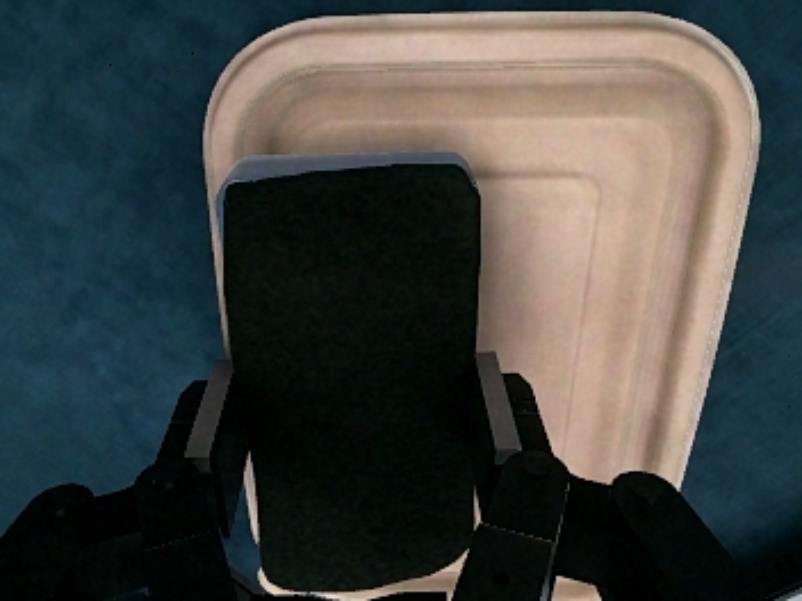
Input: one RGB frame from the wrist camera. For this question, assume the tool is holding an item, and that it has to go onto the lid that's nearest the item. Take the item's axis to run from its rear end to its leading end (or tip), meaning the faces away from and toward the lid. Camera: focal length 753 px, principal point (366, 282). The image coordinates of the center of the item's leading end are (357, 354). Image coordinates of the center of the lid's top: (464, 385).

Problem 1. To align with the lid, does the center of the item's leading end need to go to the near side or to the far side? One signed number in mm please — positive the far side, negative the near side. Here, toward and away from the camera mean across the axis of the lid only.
10
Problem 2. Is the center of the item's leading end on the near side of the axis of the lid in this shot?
yes
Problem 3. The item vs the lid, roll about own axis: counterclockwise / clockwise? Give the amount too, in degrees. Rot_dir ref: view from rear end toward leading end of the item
1° counterclockwise
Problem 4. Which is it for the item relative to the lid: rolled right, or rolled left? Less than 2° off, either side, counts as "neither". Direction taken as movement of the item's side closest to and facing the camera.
neither
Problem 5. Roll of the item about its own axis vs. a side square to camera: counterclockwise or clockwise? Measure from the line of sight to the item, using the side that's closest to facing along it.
counterclockwise
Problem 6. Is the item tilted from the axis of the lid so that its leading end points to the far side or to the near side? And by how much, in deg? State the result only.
0°
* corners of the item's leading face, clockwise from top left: (227, 155), (470, 148), (457, 507), (272, 510)
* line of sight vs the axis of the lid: 37°
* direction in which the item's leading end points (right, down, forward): [0.01, -0.48, 0.88]
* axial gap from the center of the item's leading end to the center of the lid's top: 2 mm
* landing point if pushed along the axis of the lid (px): (358, 350)
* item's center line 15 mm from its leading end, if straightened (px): (352, 390)
